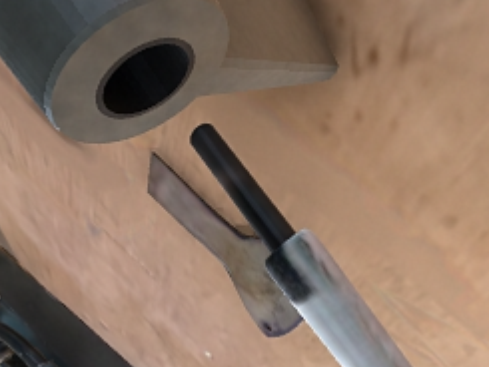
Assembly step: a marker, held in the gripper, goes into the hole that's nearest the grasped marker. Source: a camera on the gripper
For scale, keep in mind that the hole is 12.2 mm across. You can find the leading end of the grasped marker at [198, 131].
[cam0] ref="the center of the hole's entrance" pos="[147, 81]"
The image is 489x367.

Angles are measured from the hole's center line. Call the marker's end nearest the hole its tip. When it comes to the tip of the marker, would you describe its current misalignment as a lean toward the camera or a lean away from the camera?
Away
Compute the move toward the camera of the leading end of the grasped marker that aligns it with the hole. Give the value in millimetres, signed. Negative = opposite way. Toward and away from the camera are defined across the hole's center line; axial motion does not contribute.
2
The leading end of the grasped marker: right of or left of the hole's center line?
Right
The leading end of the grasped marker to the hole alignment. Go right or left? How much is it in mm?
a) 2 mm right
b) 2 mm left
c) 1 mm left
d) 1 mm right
b
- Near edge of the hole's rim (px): [129, 57]
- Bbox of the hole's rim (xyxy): [102, 44, 188, 114]
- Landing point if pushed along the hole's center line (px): [165, 80]
